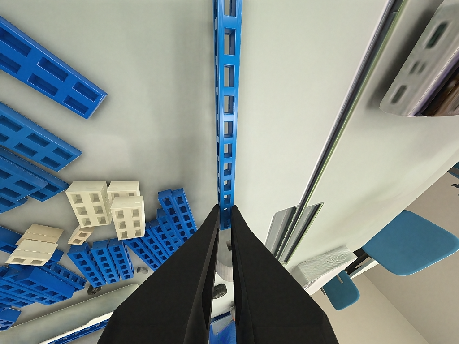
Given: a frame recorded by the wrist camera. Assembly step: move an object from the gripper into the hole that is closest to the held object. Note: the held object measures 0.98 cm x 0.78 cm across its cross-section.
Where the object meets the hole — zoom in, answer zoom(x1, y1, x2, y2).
zoom(170, 190, 270, 290)
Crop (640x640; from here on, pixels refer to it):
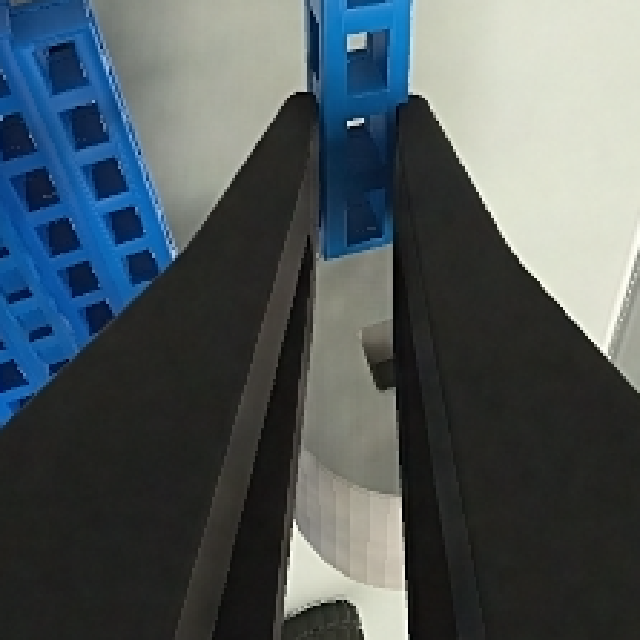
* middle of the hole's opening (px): [404, 347]
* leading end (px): [355, 227]
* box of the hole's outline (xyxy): [356, 305, 454, 393]
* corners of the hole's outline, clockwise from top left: [356, 330], [429, 305], [454, 366], [378, 393]
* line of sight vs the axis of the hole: 27°
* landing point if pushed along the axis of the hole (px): [354, 348]
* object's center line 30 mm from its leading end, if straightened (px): [356, 60]

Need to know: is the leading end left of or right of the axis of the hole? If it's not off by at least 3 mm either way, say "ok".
left

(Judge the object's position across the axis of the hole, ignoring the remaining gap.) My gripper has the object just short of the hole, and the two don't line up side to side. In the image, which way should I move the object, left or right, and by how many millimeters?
Right, 7 mm

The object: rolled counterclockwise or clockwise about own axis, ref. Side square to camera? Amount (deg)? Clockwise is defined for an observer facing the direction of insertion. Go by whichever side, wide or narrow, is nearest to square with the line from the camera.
counterclockwise, 18°

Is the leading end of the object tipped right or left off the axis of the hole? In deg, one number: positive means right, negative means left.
0

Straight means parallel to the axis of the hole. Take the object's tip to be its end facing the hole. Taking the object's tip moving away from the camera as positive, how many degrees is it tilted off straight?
-8°

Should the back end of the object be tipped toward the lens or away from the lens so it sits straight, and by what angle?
Toward the lens, 8°

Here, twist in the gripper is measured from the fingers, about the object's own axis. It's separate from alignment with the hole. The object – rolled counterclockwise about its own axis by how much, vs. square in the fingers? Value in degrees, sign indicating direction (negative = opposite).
19

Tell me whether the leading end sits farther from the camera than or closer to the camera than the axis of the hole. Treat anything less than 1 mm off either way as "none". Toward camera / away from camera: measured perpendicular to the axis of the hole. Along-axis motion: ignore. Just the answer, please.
none
